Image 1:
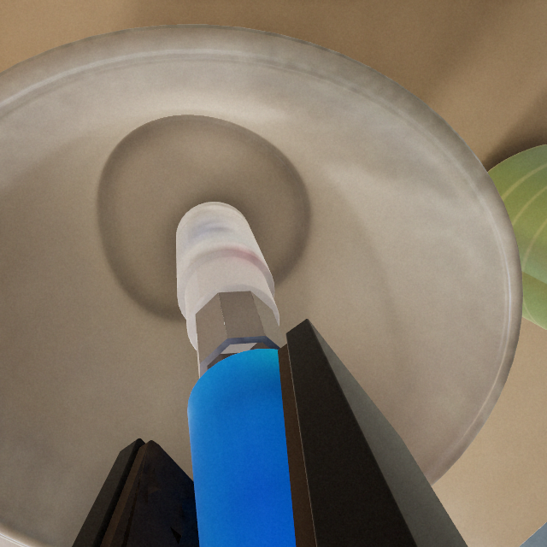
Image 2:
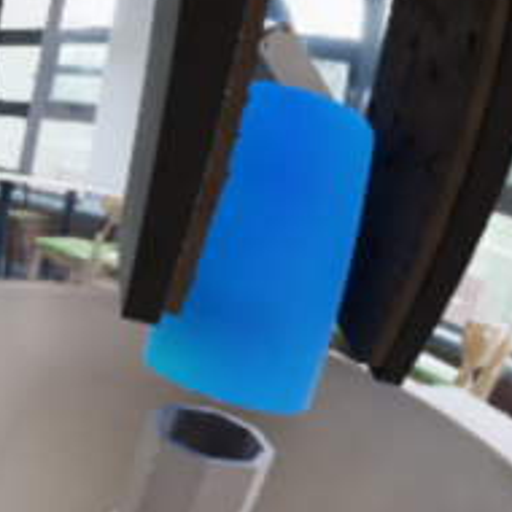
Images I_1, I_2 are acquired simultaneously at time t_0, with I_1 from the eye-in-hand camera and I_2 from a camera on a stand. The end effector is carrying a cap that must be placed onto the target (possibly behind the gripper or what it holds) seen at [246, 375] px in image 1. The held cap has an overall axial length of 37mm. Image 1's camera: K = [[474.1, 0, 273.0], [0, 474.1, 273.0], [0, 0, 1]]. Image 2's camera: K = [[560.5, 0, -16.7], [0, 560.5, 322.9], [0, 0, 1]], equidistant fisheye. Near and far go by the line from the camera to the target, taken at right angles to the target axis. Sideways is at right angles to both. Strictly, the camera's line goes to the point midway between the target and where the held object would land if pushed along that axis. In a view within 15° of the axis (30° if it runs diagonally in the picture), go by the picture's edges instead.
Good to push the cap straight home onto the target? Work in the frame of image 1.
Not yet. Swing the cap's back end 5° toward the camera, pivoting on its leading end. Then push it straight on.
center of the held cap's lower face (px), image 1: [254, 400]
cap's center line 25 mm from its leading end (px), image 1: [289, 532]
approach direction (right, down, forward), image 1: [-0.19, -0.41, 0.89]
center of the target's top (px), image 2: [212, 433]
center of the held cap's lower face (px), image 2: [225, 380]
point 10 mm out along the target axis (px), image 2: [233, 367]
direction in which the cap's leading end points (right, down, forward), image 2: [-0.20, 0.96, 0.21]
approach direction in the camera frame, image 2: [-0.16, 0.94, 0.30]
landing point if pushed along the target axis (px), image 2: [208, 432]
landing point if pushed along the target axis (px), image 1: [248, 374]
